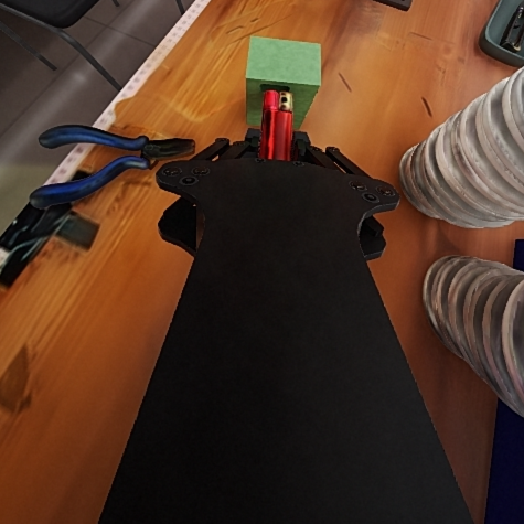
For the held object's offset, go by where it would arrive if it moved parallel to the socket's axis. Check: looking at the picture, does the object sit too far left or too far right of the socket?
Too far right
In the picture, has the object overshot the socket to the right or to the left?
It has overshot to the right.
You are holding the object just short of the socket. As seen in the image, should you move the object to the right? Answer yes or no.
No
